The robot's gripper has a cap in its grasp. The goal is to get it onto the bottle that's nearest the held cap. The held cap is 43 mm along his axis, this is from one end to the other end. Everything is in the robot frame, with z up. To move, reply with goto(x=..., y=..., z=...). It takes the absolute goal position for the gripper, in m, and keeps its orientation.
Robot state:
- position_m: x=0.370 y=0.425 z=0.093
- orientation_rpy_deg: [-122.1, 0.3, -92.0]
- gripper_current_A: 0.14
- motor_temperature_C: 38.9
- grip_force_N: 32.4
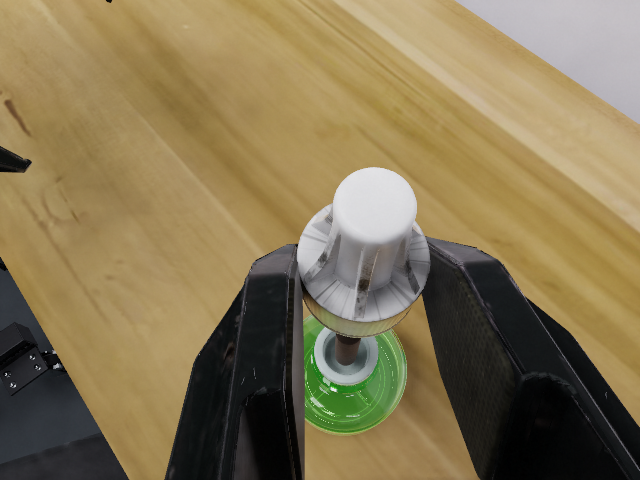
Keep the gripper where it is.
goto(x=0.370, y=0.425, z=0.093)
